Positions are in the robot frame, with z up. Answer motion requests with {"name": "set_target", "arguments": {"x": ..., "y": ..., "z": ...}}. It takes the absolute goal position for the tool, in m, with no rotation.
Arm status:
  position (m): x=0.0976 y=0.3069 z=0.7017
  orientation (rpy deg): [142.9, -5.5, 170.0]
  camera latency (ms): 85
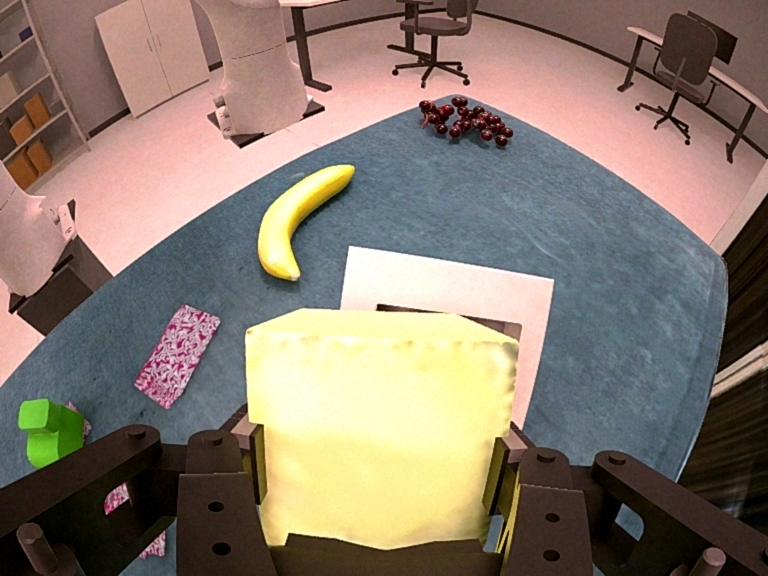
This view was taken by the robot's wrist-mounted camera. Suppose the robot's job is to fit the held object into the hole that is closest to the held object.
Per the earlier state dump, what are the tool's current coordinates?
x=0.0976 y=0.3069 z=0.7017
